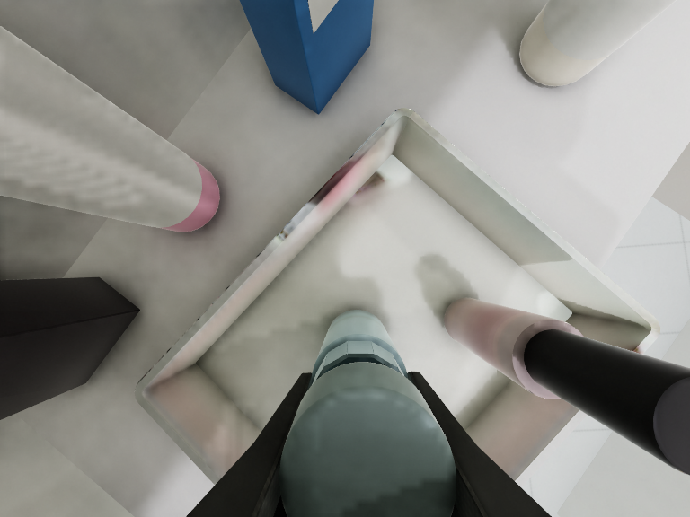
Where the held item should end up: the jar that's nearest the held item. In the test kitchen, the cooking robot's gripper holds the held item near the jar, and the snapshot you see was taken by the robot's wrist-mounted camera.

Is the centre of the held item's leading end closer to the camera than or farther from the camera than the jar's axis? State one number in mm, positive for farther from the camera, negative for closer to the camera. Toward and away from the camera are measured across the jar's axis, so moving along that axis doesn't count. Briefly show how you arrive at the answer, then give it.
Leading end at (363, 430), jar at (360, 405)
Gap along the axis ≈ 7.7 mm
Pushed straight on, it lands at (362, 412)
Its miss has a component of 7.1 px farther from the camera
Scale that way ≈ 3.02 px/mm
Offset = 7.1 / 3.02 = 2.4 mm
=> 2.4

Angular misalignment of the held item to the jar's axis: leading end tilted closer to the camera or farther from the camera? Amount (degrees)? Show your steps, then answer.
Leading end at (363, 430)
10 mm back along its center line: (365, 459)
If it were straight, that would be at (365, 459)
The difference has a component of 0.1 px closer to the camera
At about 4.04 px/mm, that's 0.1 / 4.04 = 0.0 mm
Its tail end leans asin(0.0 / 10) = 0° that way
=> 0°

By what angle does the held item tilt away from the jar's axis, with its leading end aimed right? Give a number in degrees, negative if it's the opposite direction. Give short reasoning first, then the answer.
Leading end at (363, 430)
10 mm back along its center line: (365, 459)
If it were straight, that would be at (365, 459)
The difference has a component of 0.4 px right
At about 3.87 px/mm, that's 0.4 / 3.87 = 0.1 mm
Its tail end leans asin(0.1 / 10) = 1° that way, so its leading end points left
=> -1
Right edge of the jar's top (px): (413, 403)
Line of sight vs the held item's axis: 36°
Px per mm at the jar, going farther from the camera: 3.0
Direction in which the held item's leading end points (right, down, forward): [0.03, 0.05, 1.00]
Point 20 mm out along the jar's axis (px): (364, 457)
